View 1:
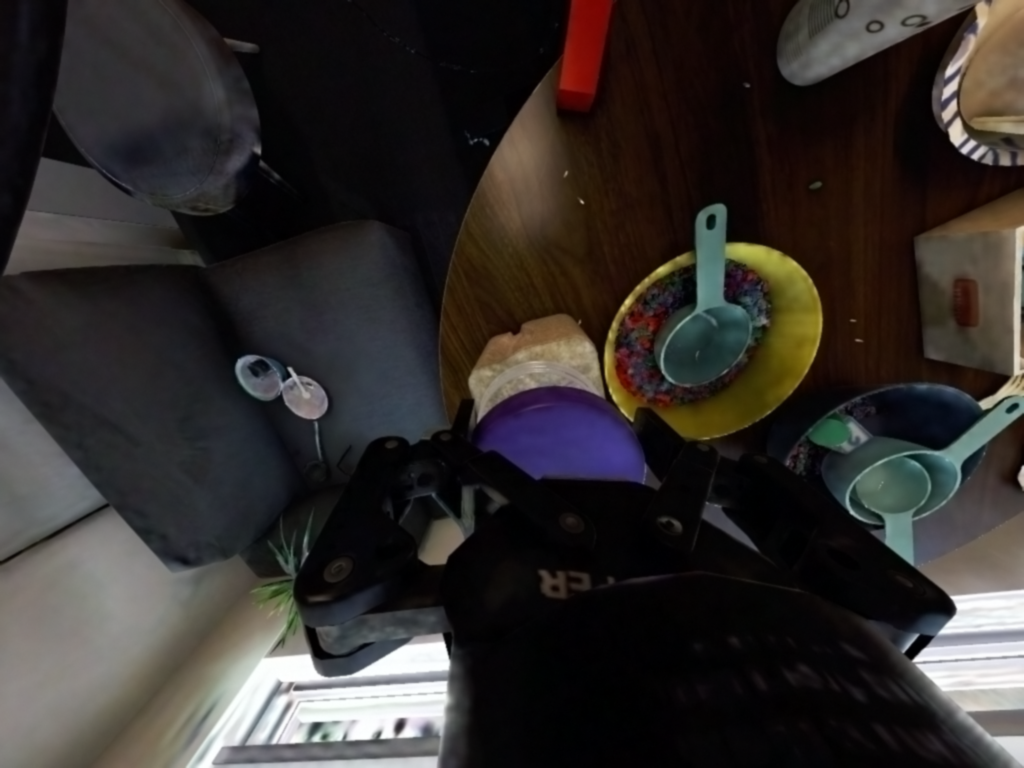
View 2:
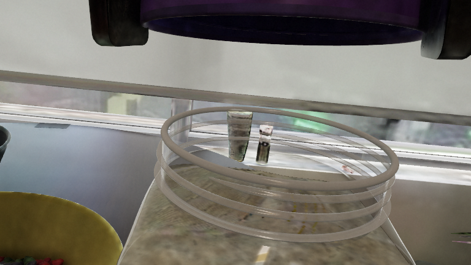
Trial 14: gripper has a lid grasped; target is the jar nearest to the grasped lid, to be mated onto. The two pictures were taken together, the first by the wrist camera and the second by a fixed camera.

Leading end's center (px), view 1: (550, 462)
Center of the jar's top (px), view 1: (541, 432)
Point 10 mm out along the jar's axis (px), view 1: (542, 440)
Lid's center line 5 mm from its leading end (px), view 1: (551, 469)
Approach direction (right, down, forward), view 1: [0.06, -0.36, 0.93]
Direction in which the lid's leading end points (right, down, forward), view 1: [-0.01, -0.44, 0.90]
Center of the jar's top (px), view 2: (275, 133)
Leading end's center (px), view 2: (278, 35)
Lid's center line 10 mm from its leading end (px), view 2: (280, 5)
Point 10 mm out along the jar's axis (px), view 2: (279, 107)
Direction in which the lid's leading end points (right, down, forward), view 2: [-0.05, 0.98, 0.19]
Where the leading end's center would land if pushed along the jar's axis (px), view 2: (265, 132)
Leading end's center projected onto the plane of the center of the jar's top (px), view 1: (547, 430)
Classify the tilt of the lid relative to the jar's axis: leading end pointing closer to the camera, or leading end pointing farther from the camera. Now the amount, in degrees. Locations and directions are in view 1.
5° closer
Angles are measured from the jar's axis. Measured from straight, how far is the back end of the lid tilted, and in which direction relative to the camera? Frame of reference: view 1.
5°, away from the camera
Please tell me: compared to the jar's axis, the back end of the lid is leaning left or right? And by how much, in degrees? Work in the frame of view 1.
3° right
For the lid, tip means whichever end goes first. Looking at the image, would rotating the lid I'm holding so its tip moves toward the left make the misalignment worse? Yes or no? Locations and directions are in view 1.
Yes
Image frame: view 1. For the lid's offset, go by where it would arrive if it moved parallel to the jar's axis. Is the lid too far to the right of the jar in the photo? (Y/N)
Y
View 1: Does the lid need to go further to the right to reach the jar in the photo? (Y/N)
N
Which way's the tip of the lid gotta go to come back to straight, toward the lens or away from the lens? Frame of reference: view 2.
Away
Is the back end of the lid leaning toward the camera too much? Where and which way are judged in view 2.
No
